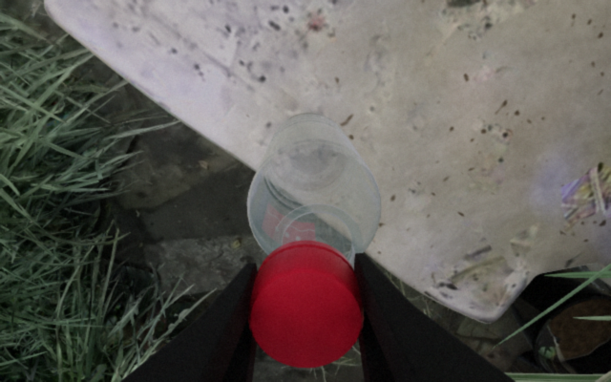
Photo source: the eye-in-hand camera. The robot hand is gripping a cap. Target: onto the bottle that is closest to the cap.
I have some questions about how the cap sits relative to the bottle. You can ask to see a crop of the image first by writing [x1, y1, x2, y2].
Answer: [230, 170, 400, 340]
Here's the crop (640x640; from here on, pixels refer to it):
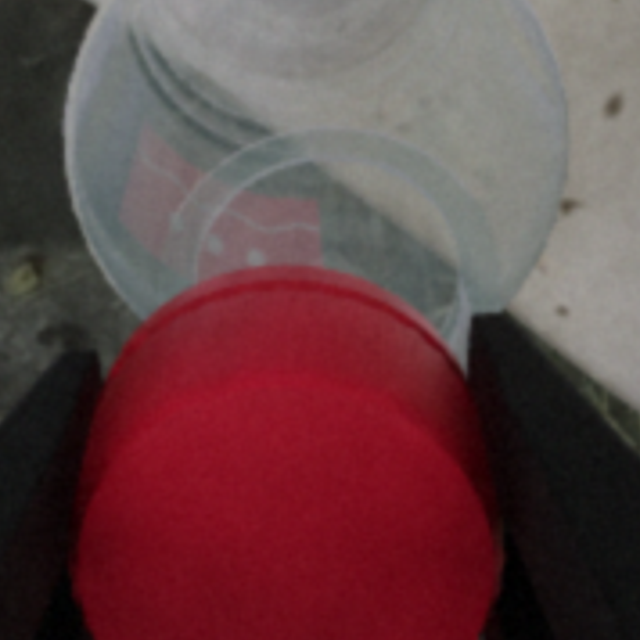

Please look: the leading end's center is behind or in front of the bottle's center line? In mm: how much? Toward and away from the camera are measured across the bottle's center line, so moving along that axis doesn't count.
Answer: 3.5 mm behind

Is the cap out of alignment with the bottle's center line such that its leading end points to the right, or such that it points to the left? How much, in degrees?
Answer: 1° right

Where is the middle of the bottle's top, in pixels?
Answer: (337, 378)

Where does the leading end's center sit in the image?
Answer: (286, 439)

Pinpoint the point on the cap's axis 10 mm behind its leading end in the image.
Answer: (285, 509)

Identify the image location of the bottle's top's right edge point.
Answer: (485, 370)

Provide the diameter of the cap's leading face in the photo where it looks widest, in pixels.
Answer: 383

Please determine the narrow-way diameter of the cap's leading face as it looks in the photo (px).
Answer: 338

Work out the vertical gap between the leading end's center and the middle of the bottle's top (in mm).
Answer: 3.5

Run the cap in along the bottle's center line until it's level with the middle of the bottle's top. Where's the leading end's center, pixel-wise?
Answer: (286, 417)
